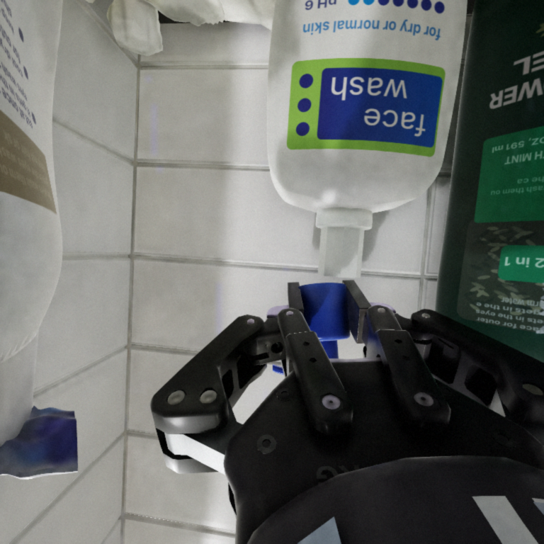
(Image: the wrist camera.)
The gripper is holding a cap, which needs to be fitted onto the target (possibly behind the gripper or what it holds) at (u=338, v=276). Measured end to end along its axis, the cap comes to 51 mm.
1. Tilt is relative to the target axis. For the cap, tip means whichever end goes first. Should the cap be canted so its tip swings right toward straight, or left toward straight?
Right
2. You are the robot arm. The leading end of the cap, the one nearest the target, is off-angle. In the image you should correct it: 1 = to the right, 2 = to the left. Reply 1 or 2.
1
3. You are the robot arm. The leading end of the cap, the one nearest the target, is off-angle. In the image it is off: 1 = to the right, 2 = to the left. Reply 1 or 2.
2
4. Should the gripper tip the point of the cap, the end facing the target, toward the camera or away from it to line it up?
Toward the camera
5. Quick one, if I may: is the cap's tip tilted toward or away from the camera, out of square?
Away
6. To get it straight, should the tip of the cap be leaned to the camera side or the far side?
Lean it 13.8° to the camera side.
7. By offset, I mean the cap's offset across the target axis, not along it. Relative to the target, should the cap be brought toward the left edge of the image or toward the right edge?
It should be brought toward the right edge.
